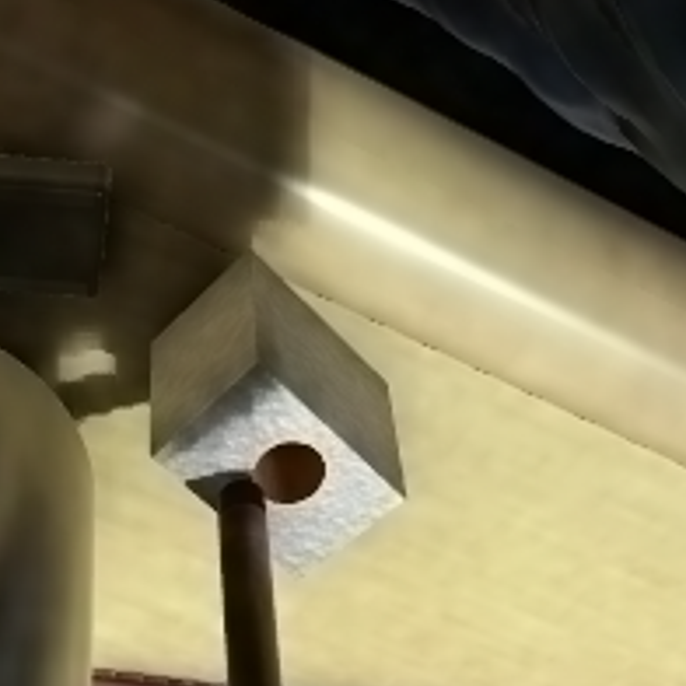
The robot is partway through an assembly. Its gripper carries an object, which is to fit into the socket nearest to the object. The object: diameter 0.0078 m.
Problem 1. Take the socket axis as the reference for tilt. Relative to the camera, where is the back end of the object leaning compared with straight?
Away from the camera
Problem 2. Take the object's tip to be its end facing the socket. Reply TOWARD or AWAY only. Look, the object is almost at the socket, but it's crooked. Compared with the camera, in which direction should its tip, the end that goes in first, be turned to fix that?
AWAY
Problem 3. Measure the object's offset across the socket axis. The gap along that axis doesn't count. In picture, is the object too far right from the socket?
No
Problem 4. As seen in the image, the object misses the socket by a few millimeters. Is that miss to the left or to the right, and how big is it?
To the left, 8.0 mm
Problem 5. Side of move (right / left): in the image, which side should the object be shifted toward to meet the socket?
Right
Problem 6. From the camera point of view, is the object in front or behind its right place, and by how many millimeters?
Behind, 1.6 mm
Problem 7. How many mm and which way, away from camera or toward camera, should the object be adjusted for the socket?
1.6 mm toward the camera.
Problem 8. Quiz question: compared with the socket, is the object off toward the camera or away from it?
Away from it
